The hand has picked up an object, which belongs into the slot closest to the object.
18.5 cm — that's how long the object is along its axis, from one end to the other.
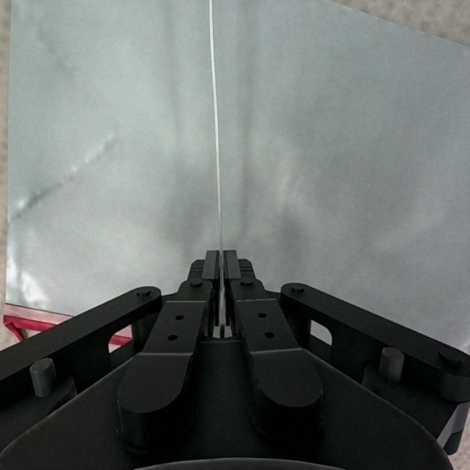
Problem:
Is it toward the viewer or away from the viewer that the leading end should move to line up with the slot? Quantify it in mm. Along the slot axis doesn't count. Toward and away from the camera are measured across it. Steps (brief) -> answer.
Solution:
Leading end at (222, 306), slot at (222, 332)
Gap along the axis ≈ 18.9 mm
Pushed straight in, it lands at (222, 335)
Its miss has a component of 2.9 px toward the viewer
Scale that way ≈ 1.11 px/mm
Offset = 2.9 / 1.11 = 2.6 mm
Final answer: Away, 2.6 mm
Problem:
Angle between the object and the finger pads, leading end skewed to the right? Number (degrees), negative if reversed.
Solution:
1
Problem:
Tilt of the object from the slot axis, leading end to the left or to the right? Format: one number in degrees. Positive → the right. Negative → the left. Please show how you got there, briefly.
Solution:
Leading end at (222, 306)
50 mm back along its center line: (219, 219)
If it were straight, that would be at (221, 218)
The difference has a component of 2.2 px to the left
At about 2.03 px/mm, that's 2.2 / 2.03 = 1.1 mm
Its back end leans asin(1.1 / 50) = 1° that way, so its leading end points to the right
Final answer: 1
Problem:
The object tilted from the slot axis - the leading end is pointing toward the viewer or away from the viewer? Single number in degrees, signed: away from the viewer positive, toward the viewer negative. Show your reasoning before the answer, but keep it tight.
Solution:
If it were straight, the object would be seen about 58° from end-on
It's seen about 57° from end-on
Its back end leans 58 - 57 = 1° toward the viewer, so its leading end points away from the viewer
Final answer: 1
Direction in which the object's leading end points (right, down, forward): [0.01, 0.94, 0.33]
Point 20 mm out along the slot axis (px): (221, 302)
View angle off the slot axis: 53 deg
